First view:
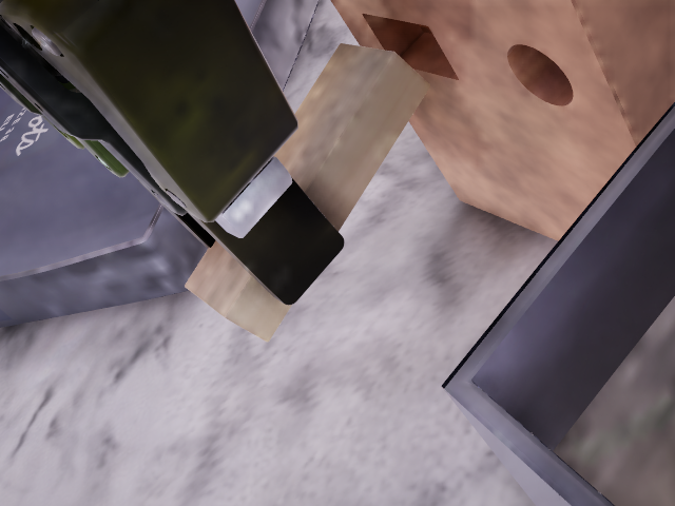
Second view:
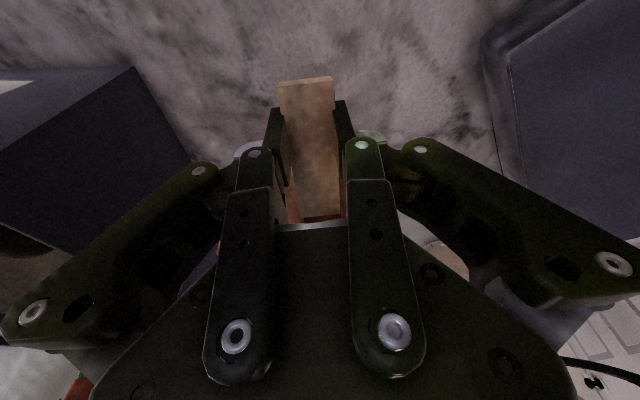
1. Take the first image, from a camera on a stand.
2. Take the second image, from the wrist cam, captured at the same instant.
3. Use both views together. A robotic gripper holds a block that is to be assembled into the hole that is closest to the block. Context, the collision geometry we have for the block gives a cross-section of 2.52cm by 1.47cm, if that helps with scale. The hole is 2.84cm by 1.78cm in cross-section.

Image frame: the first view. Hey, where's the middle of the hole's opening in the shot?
(409, 46)
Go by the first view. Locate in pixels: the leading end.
(384, 63)
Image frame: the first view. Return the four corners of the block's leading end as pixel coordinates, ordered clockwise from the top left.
(339, 41), (394, 50), (432, 85), (376, 74)
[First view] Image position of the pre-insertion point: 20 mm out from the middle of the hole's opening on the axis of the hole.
(357, 99)
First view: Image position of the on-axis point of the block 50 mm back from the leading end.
(279, 228)
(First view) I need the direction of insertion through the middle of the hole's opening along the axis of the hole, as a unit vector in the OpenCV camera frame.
[0.67, -0.72, 0.18]
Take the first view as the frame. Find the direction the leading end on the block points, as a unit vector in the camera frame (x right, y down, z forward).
[0.53, -0.84, 0.06]
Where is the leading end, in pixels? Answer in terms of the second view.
(320, 209)
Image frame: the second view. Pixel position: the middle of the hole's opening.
(321, 214)
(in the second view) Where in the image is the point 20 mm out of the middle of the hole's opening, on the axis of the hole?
(319, 195)
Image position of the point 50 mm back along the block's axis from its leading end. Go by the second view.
(311, 135)
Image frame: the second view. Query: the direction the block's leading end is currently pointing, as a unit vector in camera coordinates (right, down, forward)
[0.09, 0.80, 0.59]
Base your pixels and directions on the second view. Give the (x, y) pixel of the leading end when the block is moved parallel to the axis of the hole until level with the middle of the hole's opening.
(321, 216)
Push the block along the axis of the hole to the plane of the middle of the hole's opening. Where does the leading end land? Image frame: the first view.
(406, 40)
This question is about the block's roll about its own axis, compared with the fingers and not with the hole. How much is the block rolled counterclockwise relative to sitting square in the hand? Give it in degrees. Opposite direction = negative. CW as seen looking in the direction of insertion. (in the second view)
1
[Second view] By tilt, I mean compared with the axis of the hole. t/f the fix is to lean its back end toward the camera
true
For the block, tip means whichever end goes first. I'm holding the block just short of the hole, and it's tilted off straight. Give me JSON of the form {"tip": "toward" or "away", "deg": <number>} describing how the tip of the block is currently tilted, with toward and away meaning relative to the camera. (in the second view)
{"tip": "toward", "deg": 13}
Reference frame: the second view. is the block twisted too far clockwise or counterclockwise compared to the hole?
counterclockwise
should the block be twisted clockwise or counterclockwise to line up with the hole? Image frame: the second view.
clockwise
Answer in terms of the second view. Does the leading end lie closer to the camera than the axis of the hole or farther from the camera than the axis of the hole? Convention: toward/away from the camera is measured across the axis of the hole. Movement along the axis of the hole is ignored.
closer
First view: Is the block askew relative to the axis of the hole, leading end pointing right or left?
left
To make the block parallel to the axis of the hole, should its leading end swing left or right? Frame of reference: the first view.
right
